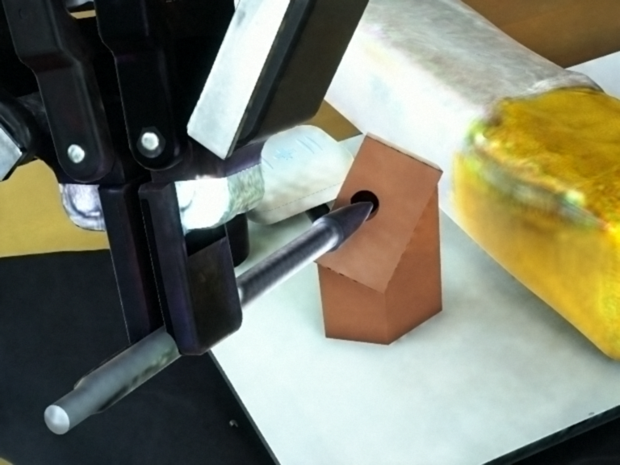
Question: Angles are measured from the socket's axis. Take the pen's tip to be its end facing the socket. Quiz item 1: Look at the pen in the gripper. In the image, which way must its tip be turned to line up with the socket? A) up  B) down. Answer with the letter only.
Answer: B

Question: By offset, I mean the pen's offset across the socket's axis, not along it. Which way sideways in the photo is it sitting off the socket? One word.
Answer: right

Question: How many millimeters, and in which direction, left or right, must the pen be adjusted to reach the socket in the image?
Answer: 1.8 mm, left

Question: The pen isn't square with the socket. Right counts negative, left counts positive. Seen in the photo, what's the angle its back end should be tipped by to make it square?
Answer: -23°
